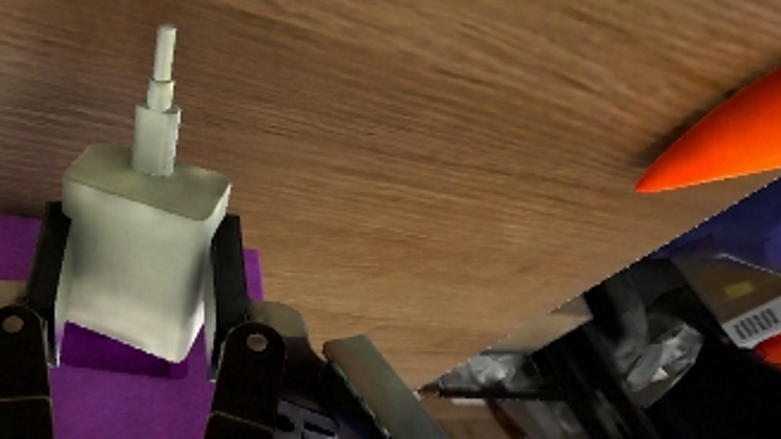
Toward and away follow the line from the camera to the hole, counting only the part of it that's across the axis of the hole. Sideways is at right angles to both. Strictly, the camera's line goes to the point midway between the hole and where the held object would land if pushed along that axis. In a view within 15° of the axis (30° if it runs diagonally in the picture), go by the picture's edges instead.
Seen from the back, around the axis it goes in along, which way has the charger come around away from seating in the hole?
Clockwise
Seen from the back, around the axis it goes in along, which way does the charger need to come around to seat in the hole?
Counterclockwise
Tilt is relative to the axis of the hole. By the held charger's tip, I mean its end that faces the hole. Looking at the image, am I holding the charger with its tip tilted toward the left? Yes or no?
No
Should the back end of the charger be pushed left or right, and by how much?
Right, 12°
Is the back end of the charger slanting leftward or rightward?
It slants leftward.
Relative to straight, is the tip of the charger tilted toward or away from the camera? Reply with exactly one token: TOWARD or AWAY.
TOWARD
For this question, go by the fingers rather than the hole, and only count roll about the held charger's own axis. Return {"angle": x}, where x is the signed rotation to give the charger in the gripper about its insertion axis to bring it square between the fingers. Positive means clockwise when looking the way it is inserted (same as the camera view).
{"angle": -21}
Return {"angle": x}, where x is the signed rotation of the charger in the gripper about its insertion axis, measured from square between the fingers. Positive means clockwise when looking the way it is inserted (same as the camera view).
{"angle": 21}
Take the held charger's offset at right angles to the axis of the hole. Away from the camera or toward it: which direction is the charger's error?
Toward the camera.
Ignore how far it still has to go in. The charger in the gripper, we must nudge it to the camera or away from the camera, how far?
Away from the camera, 3.3 mm.
